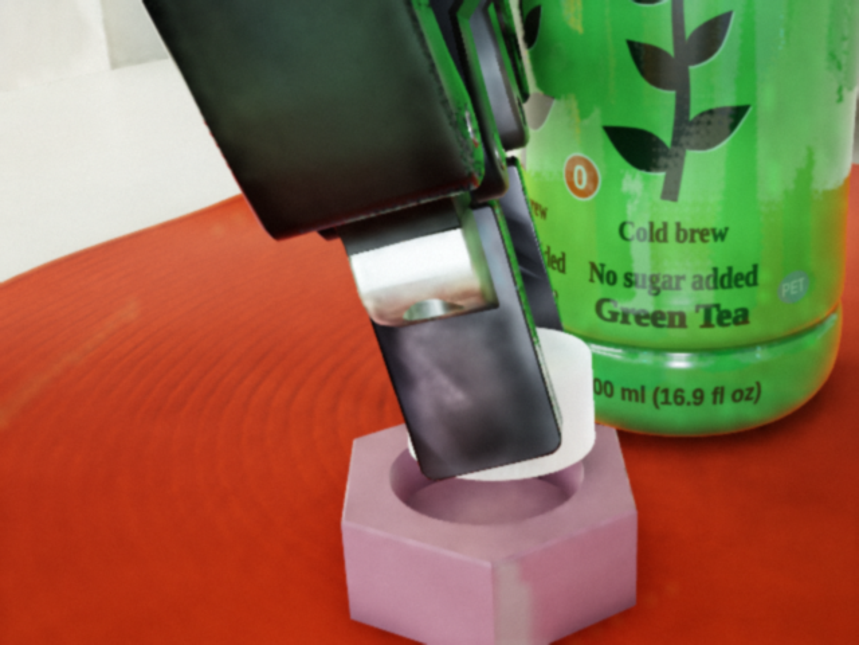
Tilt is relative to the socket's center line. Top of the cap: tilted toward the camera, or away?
Away

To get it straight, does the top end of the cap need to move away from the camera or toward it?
Toward

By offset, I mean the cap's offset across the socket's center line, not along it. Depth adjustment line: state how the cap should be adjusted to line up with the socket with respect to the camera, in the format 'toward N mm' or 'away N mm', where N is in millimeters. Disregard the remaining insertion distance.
toward 0.8 mm

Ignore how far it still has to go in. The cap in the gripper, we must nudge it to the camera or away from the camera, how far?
To the camera, 0.8 mm.

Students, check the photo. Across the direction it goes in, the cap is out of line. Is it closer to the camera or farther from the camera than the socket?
Farther

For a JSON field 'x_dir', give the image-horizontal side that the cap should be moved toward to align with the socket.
left
